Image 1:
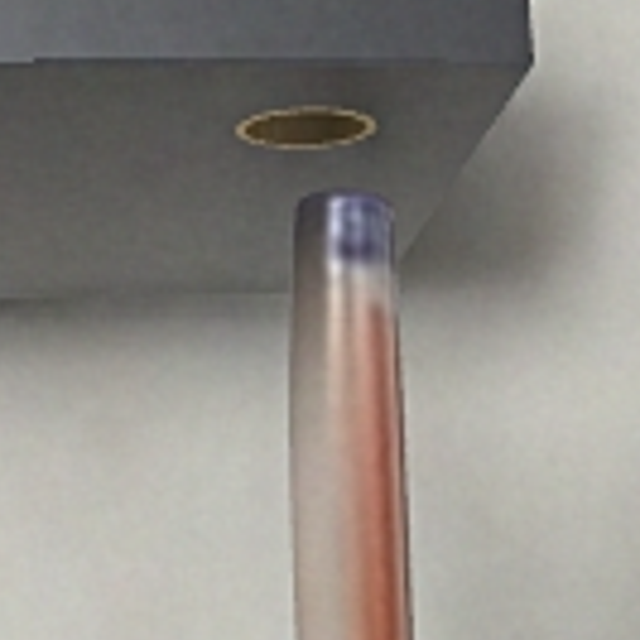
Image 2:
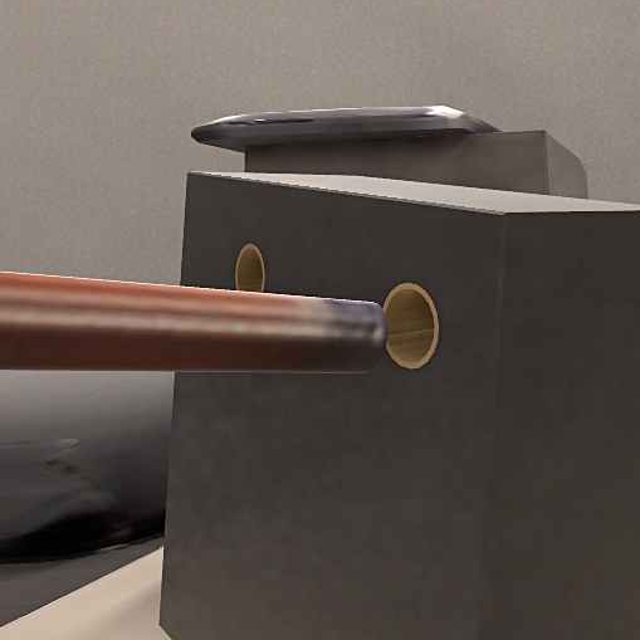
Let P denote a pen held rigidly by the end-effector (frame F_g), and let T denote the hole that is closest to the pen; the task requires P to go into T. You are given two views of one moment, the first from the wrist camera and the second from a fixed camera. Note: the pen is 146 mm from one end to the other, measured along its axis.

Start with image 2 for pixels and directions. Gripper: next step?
Swing the pen's back end 10° down in the image, pivoting on its leading end. Shift the pen 0.8 mm up in the image and 3.2 mm farther from the camera. Then push it straight in.
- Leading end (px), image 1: [343, 208]
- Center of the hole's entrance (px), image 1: [306, 128]
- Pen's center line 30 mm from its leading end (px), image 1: [352, 520]
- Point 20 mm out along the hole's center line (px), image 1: [311, 334]
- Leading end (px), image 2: [367, 337]
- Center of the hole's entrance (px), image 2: [408, 325]
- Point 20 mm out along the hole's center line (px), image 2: [256, 346]
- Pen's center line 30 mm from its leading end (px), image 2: [84, 324]
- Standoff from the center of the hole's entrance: 8.0 mm
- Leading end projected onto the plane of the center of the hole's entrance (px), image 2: [423, 329]
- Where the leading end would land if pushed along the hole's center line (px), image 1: [340, 128]
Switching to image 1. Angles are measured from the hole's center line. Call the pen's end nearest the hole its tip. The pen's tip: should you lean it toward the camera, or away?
toward
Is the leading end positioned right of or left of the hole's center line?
Right
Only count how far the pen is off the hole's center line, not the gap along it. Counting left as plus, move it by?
3.3 mm
